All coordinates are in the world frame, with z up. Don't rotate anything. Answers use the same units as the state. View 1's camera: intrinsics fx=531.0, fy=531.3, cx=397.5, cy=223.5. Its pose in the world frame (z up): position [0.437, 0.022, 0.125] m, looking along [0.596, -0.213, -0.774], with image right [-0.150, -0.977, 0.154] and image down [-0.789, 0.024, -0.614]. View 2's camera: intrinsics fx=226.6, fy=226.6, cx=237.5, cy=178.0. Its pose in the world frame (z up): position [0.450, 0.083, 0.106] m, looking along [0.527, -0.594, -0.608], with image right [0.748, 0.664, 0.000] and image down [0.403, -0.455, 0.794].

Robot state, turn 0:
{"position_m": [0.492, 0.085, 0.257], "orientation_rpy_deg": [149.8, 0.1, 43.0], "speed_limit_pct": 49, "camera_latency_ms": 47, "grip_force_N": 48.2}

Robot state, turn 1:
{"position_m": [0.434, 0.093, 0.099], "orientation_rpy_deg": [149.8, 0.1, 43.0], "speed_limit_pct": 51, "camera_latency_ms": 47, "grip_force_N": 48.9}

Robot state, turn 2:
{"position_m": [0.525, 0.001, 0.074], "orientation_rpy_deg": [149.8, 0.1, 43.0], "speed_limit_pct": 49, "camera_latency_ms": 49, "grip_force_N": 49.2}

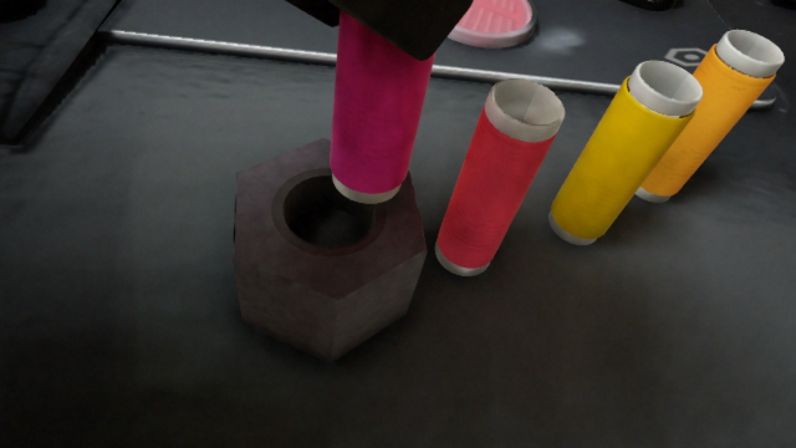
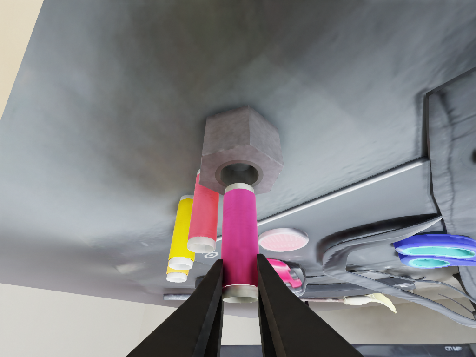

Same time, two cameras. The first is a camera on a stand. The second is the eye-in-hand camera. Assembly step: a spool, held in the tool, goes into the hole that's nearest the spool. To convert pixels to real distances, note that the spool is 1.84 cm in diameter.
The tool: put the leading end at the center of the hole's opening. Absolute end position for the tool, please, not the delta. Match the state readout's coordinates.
[0.516, 0.011, 0.073]
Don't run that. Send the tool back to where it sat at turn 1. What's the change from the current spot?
[-0.091, 0.092, 0.025]
